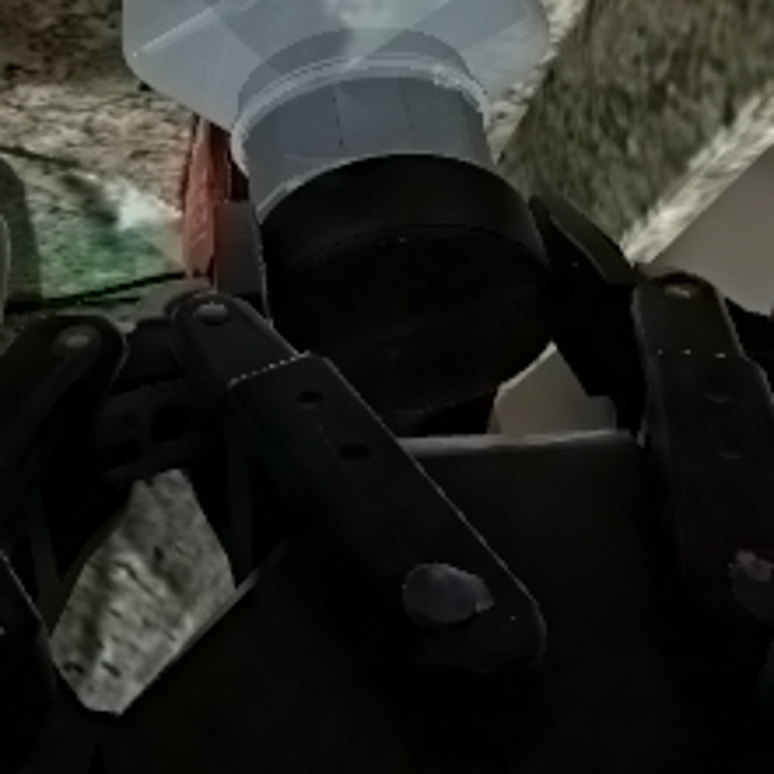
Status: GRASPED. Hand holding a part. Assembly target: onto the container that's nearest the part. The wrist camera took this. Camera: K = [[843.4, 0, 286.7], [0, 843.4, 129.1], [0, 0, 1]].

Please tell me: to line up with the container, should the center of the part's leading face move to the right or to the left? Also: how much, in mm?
Left, 2.1 mm
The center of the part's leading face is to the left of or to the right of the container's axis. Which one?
Right
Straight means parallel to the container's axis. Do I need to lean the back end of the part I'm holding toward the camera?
No.
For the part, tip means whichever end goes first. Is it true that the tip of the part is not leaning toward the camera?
Yes
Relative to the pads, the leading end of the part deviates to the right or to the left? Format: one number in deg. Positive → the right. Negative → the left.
0.4
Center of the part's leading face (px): (392, 253)
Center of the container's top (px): (374, 213)
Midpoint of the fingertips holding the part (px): (385, 236)
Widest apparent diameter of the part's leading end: 286 px
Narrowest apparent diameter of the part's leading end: 179 px
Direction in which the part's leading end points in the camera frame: [-0.06, -0.68, 0.73]
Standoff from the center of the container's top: 9.0 mm
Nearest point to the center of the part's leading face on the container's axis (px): (381, 255)
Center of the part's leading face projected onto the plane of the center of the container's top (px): (384, 211)
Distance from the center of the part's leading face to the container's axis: 2.1 mm
